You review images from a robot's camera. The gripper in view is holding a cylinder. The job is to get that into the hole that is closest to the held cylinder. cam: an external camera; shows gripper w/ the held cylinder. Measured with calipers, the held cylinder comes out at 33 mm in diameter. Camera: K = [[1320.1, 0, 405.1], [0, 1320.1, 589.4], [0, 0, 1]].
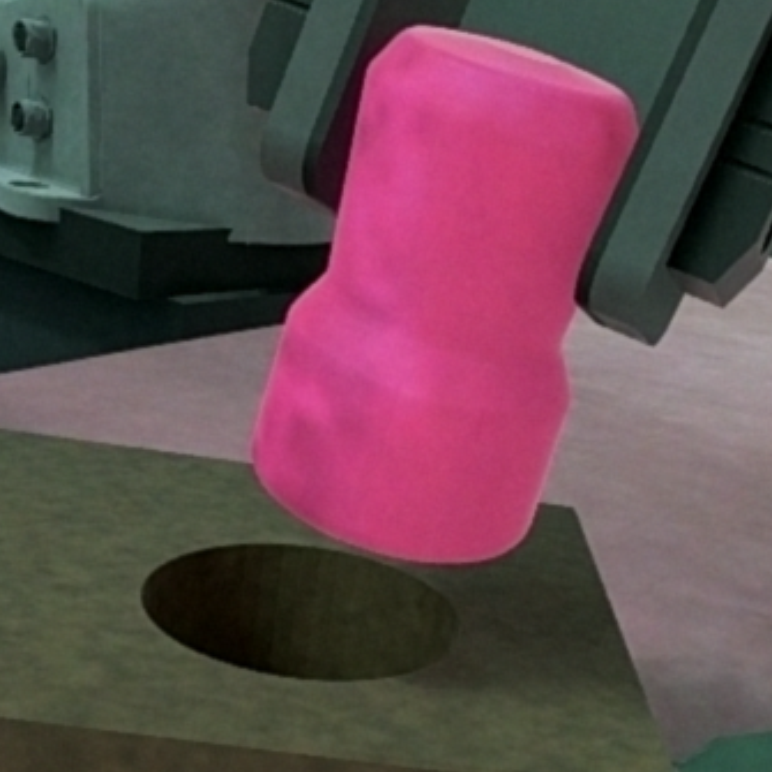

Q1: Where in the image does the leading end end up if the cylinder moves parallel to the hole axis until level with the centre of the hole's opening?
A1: [368, 623]
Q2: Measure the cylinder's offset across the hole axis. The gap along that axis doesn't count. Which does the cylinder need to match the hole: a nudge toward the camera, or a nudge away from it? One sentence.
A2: It needs a nudge away from the camera.
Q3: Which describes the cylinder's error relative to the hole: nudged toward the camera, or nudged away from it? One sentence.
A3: It's nudged toward the camera.
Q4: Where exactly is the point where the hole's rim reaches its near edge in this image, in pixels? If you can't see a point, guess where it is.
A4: [289, 678]
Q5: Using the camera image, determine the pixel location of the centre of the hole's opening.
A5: [303, 605]
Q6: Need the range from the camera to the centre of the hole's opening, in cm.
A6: 16.1 cm
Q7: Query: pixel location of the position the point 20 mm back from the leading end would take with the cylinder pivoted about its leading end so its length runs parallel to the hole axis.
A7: [413, 323]
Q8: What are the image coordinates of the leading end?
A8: [387, 495]
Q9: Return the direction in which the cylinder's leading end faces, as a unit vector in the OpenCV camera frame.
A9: [-0.27, 0.84, 0.47]
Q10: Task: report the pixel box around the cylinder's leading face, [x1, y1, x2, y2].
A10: [248, 429, 521, 570]
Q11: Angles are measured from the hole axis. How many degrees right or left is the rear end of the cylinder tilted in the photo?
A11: 7° right.
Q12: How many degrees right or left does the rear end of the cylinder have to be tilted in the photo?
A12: 7° left.
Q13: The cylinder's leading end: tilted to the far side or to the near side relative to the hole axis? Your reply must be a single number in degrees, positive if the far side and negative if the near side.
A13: 6
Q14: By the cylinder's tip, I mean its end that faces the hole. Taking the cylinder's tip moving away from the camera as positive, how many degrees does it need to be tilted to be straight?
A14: -6°
